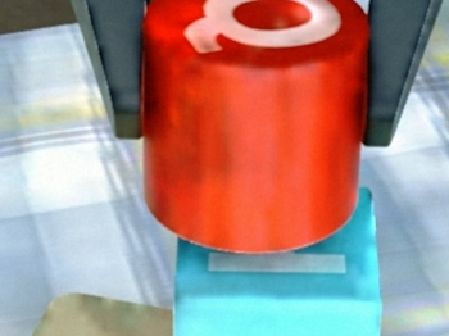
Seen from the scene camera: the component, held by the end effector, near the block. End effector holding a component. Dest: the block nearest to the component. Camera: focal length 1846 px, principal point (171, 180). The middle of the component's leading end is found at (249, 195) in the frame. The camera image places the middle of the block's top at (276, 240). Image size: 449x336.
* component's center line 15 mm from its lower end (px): (253, 103)
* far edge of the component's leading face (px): (251, 141)
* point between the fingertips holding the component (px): (266, 133)
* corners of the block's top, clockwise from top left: (179, 181), (372, 183), (383, 306), (172, 302)
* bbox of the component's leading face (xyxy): [143, 141, 357, 255]
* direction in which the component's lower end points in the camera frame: [-0.01, 0.85, 0.52]
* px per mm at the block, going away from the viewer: 4.1
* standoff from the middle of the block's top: 8.0 mm
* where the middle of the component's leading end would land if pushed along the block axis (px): (248, 241)
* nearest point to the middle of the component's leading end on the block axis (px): (278, 195)

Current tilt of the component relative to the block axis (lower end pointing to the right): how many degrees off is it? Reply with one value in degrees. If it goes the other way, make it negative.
-1

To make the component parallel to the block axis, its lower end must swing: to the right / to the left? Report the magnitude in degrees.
1° right

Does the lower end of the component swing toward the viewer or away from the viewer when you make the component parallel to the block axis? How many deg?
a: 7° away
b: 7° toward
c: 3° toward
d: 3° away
d

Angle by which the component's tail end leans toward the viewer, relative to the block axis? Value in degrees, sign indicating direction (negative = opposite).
-3
